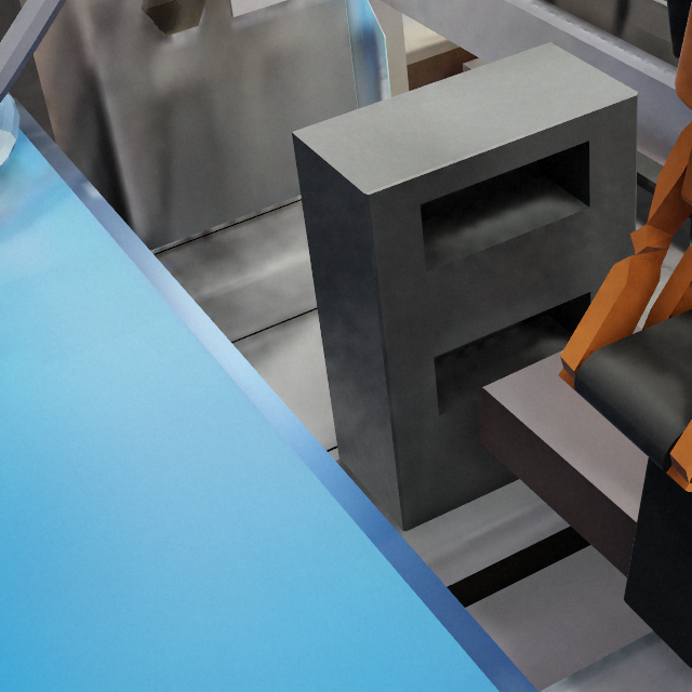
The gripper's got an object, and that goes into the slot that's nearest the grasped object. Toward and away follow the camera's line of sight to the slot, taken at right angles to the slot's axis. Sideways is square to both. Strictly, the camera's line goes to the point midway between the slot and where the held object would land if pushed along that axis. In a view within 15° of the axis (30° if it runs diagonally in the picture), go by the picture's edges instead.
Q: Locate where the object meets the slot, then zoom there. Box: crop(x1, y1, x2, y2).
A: crop(342, 210, 692, 560)
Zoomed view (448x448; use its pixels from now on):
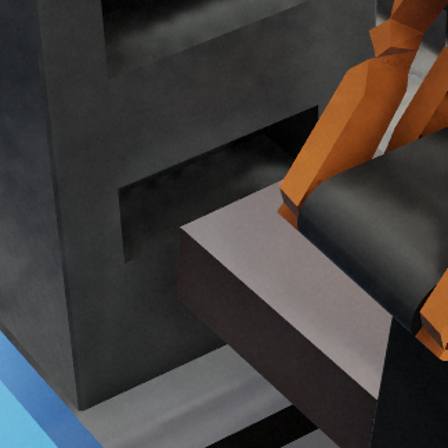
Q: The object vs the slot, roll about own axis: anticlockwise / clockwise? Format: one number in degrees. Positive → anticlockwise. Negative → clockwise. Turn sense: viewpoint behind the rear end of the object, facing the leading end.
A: -3
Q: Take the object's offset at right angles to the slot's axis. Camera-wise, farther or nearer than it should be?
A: Farther
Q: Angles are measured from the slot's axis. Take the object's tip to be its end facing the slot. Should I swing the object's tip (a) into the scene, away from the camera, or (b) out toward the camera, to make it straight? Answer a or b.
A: a
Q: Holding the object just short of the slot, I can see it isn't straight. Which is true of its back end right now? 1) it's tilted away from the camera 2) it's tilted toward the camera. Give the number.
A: 1
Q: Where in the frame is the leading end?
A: (273, 218)
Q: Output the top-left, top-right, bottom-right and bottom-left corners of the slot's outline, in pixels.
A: (117, 189), (318, 104), (318, 178), (124, 263)
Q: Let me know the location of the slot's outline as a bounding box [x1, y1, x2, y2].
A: [117, 104, 318, 263]
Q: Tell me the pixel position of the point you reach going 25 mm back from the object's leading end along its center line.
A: (362, 291)
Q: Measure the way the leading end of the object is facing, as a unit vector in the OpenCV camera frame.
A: [-0.55, -0.52, 0.66]
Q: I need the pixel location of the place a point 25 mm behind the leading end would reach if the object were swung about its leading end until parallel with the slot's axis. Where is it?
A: (354, 287)
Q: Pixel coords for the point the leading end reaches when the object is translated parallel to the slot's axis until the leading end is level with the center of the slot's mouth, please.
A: (229, 180)
